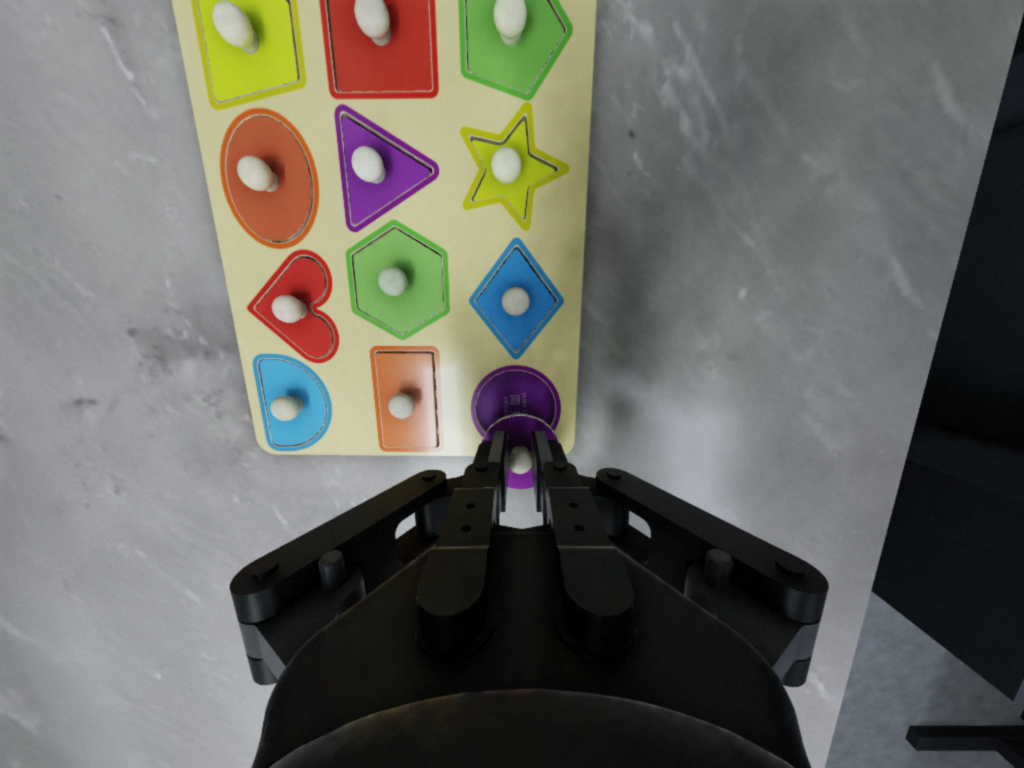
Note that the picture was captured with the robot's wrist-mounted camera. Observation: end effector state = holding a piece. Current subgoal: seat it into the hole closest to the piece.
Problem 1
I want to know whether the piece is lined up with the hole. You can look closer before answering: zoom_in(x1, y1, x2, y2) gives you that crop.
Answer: zoom_in(390, 350, 650, 610)
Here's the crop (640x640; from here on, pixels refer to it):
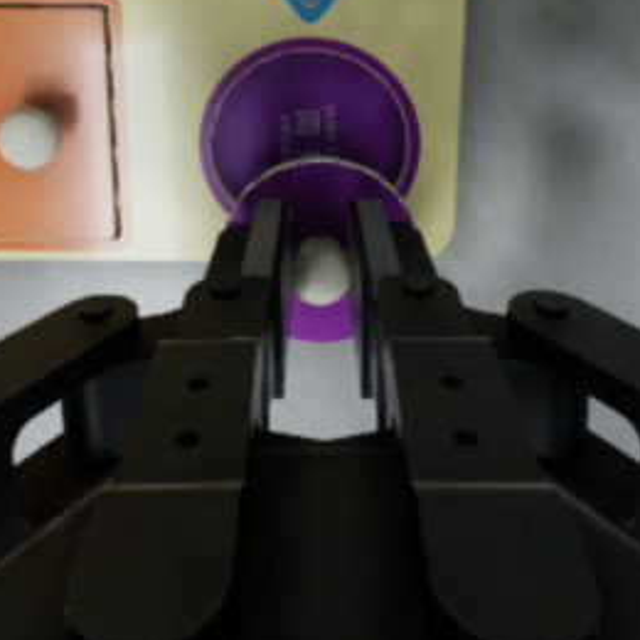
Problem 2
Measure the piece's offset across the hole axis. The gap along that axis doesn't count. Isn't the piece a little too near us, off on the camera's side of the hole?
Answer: No
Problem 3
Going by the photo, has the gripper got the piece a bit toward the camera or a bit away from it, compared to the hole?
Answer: A bit away from the camera, 21.0 mm.
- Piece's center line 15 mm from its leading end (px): (320, 282)
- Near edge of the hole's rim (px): (309, 49)
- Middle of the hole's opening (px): (309, 146)
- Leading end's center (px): (320, 248)
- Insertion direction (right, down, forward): [0.02, -0.22, 0.98]
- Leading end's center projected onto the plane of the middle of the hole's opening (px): (320, 235)
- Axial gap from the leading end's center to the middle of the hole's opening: 6.8 mm
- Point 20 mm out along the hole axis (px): (308, 177)
